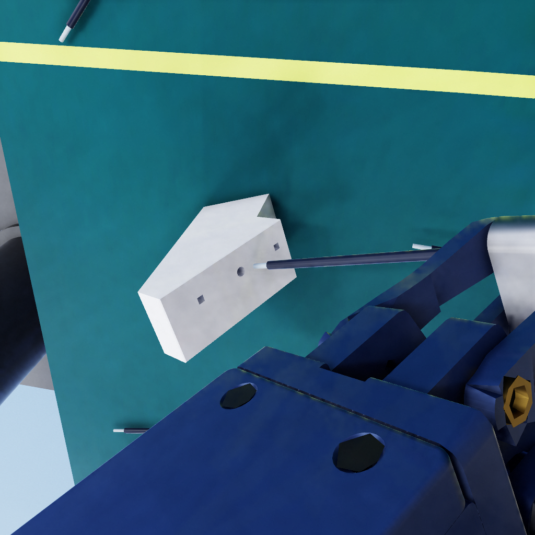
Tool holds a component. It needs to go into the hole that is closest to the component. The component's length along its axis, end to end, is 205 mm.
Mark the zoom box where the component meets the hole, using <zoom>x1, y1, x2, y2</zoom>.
<zoom>220, 210, 320, 310</zoom>
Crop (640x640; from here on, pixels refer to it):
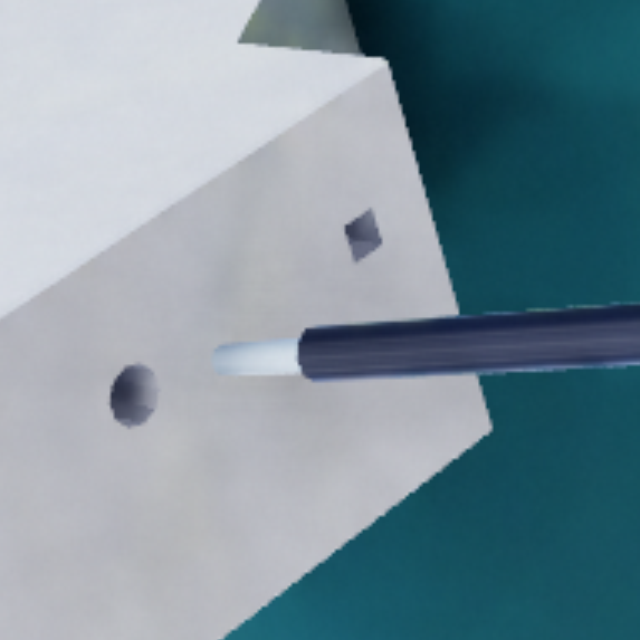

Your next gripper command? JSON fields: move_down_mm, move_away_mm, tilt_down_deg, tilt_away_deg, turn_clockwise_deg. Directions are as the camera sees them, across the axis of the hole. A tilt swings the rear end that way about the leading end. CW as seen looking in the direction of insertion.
{"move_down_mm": 3.9, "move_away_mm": -5.6, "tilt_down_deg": 10, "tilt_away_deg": 2, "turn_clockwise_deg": 0}
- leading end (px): (222, 360)
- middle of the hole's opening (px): (134, 395)
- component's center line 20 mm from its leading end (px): (416, 347)
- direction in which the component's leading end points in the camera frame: [-0.70, 0.04, 0.72]
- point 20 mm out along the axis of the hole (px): (322, 437)
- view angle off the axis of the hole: 42°
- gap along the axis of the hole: 2.6 mm
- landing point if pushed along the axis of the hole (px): (199, 355)
